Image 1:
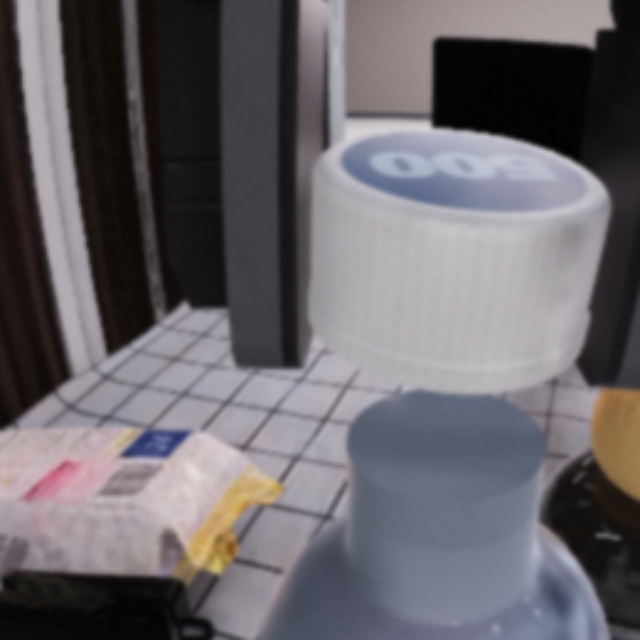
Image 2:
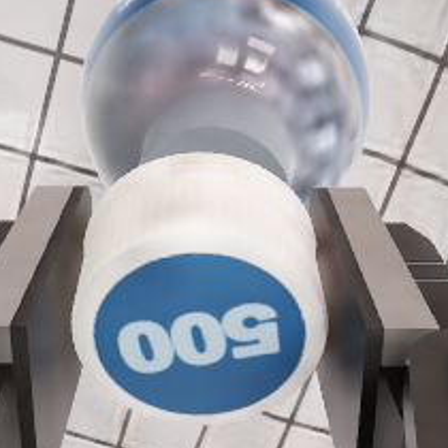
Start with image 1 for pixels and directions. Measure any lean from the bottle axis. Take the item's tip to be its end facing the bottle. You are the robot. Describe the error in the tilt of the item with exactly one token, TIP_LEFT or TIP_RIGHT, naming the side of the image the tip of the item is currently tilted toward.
TIP_LEFT
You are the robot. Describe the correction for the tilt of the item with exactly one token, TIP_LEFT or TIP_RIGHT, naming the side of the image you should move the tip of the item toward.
TIP_RIGHT
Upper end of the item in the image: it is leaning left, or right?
right
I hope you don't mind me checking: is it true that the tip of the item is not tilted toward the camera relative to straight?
Yes
